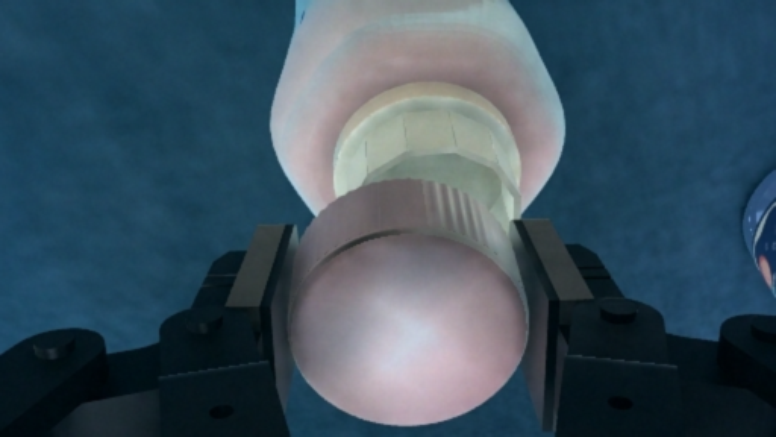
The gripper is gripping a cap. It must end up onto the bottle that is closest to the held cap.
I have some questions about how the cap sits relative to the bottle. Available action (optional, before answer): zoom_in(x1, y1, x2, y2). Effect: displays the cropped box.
zoom_in(240, 0, 650, 410)
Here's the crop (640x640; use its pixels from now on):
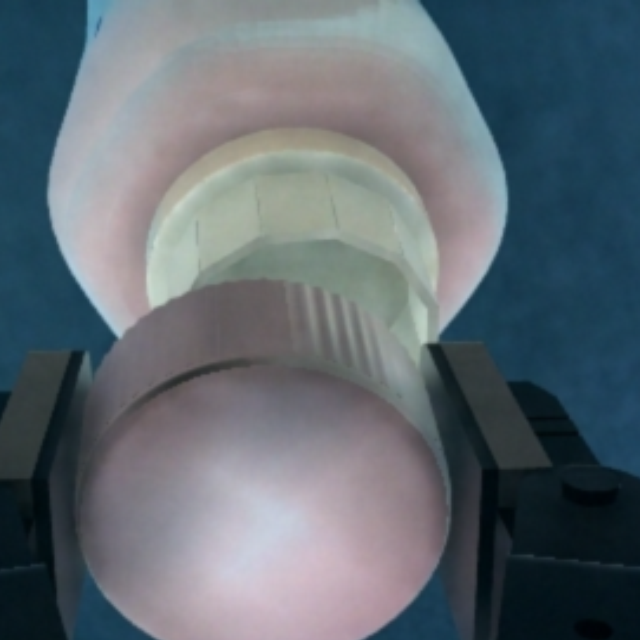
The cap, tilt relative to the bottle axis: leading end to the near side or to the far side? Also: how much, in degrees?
far side, 6°
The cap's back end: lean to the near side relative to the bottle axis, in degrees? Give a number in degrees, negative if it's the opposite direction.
6
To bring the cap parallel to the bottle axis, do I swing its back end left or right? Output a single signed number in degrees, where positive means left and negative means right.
-1
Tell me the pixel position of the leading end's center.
(256, 433)
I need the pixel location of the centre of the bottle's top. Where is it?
(304, 347)
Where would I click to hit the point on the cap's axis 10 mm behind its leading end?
(259, 483)
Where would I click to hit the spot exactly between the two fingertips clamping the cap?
(257, 441)
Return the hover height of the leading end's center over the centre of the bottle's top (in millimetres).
15 mm
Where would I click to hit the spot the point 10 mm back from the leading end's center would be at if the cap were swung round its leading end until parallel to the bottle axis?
(262, 491)
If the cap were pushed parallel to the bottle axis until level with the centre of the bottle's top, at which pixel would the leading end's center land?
(248, 356)
